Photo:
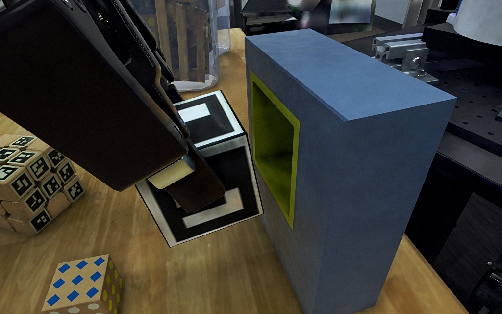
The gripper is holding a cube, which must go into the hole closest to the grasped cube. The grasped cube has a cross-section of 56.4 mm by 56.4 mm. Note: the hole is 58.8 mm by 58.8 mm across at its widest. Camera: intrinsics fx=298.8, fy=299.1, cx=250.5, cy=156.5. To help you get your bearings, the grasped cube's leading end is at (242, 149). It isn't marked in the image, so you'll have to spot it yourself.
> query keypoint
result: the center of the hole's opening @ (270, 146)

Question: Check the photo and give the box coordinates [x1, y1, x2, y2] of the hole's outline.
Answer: [252, 80, 294, 217]
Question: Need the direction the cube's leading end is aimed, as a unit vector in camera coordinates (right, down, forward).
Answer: [0.94, -0.31, 0.14]
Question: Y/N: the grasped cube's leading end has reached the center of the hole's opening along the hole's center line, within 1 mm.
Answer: no
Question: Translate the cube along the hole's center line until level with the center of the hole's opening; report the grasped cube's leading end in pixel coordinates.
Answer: (265, 144)
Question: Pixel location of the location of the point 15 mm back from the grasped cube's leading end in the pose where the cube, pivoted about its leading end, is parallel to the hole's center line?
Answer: (217, 154)
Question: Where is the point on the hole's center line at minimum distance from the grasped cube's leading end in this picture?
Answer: (246, 152)
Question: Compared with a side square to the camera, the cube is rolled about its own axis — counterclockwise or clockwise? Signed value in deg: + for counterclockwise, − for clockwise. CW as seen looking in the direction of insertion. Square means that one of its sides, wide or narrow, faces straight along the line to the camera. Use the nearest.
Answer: -35.2
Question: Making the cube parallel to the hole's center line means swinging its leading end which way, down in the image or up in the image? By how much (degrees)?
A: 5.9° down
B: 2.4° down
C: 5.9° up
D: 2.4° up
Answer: A
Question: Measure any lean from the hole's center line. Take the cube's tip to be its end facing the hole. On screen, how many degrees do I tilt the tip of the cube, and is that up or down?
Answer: 5.9°, down
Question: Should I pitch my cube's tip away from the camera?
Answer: Yes.
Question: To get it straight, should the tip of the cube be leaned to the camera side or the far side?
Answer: Lean it 5.3° to the far side.
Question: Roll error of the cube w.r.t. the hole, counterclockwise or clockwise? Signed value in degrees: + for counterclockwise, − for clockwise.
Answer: 1.1
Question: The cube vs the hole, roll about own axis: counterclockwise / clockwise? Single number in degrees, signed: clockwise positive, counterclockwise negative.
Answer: -1.1
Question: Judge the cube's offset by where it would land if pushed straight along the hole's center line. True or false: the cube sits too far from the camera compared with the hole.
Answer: True
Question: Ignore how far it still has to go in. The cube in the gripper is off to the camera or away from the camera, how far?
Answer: Away from the camera, 7.9 mm.
